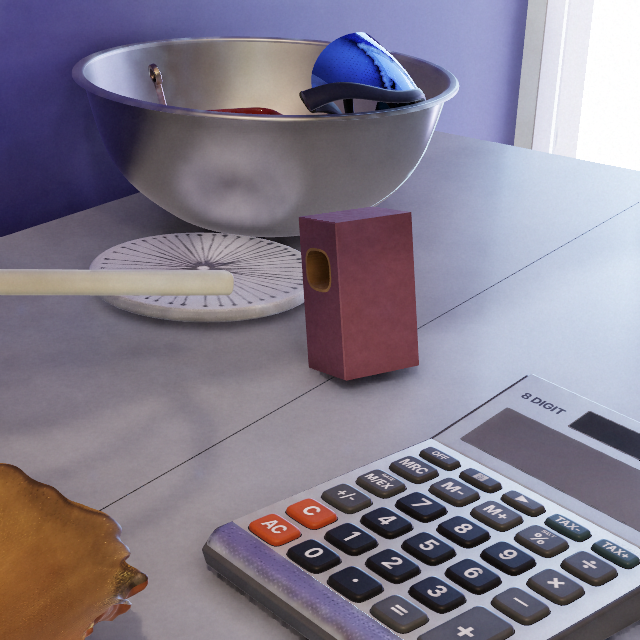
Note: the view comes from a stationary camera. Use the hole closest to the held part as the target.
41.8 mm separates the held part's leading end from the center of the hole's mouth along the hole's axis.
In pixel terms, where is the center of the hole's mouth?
(318, 269)

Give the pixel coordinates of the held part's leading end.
(228, 282)

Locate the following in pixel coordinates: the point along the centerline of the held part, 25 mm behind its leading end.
(166, 284)

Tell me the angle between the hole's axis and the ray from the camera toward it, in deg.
61

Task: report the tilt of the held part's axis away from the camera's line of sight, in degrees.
63

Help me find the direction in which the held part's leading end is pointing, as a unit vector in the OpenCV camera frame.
[0.86, -0.04, 0.52]

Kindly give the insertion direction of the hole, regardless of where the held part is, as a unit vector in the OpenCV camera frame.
[0.86, -0.16, 0.48]

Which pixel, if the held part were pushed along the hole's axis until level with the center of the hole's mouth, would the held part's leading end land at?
(326, 266)

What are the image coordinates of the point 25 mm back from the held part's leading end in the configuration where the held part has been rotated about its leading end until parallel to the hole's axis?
(166, 292)

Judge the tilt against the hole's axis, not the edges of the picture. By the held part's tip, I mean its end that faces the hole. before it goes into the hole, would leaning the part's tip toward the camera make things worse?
no

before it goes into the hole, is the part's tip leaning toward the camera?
no

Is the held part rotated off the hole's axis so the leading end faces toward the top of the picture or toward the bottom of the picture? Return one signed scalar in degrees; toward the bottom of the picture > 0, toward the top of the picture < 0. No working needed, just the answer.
+7

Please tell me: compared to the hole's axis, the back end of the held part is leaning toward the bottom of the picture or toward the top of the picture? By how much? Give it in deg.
7° up

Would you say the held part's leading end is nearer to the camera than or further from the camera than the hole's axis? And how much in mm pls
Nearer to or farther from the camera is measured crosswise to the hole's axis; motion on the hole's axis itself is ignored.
7 mm nearer

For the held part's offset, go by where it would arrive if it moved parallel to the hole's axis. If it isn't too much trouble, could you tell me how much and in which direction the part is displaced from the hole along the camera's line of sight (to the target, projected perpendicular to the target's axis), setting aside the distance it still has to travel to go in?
7 mm toward the camera

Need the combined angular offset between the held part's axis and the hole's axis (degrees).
7
